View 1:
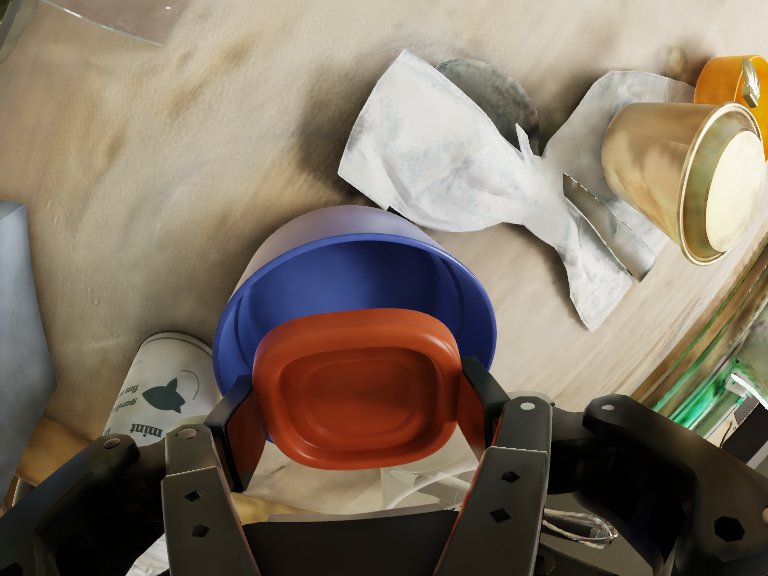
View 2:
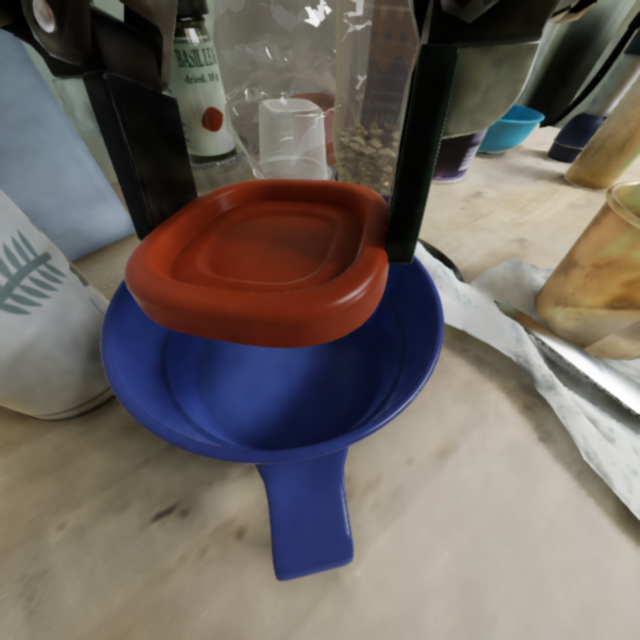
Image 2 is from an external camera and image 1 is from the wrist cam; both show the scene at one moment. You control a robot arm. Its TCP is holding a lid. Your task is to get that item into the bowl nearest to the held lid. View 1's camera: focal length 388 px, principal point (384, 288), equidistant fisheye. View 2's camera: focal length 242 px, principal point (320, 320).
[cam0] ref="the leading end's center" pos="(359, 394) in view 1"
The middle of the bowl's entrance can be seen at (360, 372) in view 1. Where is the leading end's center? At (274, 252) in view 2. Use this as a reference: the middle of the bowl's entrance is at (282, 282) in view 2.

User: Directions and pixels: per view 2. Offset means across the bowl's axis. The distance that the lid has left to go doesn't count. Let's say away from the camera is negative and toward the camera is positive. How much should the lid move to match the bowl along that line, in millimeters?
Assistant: +1.4 mm
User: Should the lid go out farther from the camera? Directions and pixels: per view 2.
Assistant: No
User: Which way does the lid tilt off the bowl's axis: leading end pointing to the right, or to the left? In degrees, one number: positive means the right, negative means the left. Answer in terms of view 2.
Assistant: 5
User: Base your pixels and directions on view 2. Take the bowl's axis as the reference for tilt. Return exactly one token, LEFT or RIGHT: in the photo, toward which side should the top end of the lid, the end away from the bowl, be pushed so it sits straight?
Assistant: RIGHT
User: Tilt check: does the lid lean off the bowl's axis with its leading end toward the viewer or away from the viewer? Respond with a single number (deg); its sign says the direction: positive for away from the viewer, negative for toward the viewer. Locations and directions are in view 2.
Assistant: -3
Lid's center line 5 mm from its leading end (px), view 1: (360, 404)
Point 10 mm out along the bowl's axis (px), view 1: (364, 392)
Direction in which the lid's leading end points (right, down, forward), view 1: [-0.08, -0.49, 0.87]
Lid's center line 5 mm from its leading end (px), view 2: (271, 237)
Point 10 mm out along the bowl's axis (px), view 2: (280, 258)
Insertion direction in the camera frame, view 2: [-0.04, 0.62, 0.78]
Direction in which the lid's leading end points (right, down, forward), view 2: [0.06, 0.65, 0.76]
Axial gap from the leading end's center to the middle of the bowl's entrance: 11.3 mm
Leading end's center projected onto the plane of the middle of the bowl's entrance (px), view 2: (278, 280)
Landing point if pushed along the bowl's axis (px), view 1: (355, 372)
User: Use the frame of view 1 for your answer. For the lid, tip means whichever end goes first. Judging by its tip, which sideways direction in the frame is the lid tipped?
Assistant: Right
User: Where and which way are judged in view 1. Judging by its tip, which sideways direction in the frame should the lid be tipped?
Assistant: Left
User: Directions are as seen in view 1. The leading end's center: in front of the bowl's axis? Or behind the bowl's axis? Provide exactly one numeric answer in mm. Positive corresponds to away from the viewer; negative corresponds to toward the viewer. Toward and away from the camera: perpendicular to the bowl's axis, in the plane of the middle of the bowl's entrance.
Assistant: -0.8
